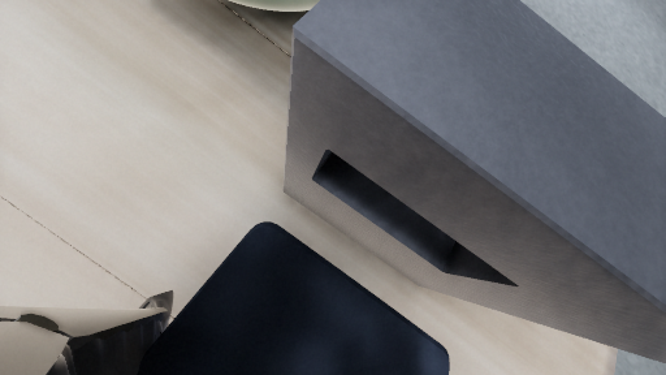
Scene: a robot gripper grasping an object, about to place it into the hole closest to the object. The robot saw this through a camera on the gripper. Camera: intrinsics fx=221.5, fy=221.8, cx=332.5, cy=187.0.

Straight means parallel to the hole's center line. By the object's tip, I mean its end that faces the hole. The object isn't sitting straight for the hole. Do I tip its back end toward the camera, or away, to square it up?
Toward
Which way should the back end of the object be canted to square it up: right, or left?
It should be canted right.
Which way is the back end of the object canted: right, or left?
It's canted left.
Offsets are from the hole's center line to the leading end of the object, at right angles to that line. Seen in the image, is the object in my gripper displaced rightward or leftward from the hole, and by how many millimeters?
Leftward, 6 mm
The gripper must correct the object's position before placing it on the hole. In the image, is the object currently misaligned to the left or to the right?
To the left
